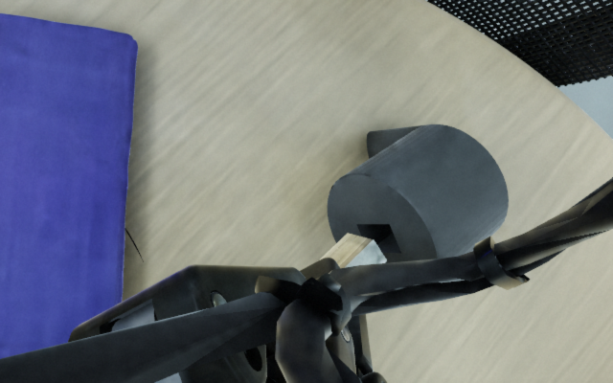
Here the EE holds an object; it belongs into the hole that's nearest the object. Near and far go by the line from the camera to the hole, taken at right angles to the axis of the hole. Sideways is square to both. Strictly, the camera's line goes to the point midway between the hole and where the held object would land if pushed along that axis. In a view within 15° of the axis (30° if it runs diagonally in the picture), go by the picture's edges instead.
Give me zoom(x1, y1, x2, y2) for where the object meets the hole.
zoom(330, 180, 440, 290)
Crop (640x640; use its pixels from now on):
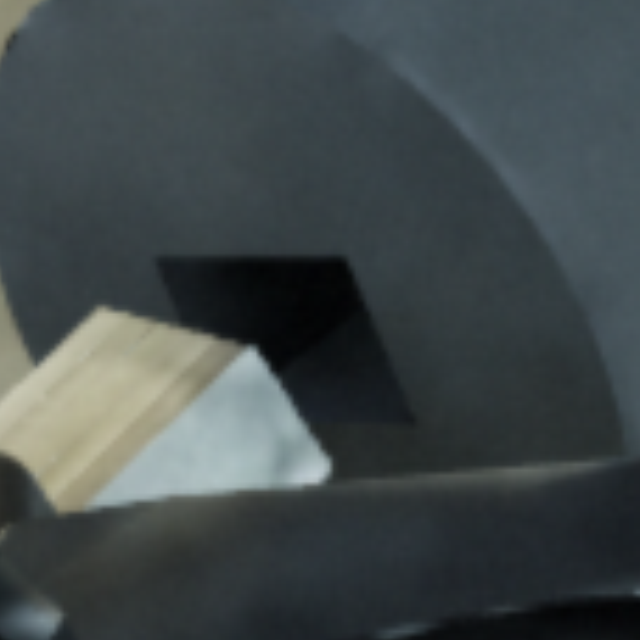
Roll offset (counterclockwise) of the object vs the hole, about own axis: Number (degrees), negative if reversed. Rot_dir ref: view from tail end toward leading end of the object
-3
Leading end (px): [217, 382]
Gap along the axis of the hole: 8.3 mm
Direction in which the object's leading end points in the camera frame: [0.70, -0.62, 0.36]
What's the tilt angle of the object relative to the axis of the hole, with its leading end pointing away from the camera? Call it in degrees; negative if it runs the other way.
-13
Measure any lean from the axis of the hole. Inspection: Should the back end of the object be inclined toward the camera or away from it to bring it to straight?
The back end should be inclined 13° toward the camera.
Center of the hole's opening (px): [282, 339]
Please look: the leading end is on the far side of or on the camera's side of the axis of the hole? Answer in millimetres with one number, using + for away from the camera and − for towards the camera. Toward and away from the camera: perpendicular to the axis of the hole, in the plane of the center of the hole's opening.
-3.4
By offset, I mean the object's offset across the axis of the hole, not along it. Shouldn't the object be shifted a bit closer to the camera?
No
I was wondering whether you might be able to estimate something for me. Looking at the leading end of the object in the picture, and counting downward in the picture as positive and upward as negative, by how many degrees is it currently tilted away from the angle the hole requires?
-7°
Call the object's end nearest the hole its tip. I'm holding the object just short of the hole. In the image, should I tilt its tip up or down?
Down
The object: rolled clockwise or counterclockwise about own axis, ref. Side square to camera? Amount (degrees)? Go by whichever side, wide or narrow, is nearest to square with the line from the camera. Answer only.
Clockwise, 32°
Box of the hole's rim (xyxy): [153, 257, 417, 425]
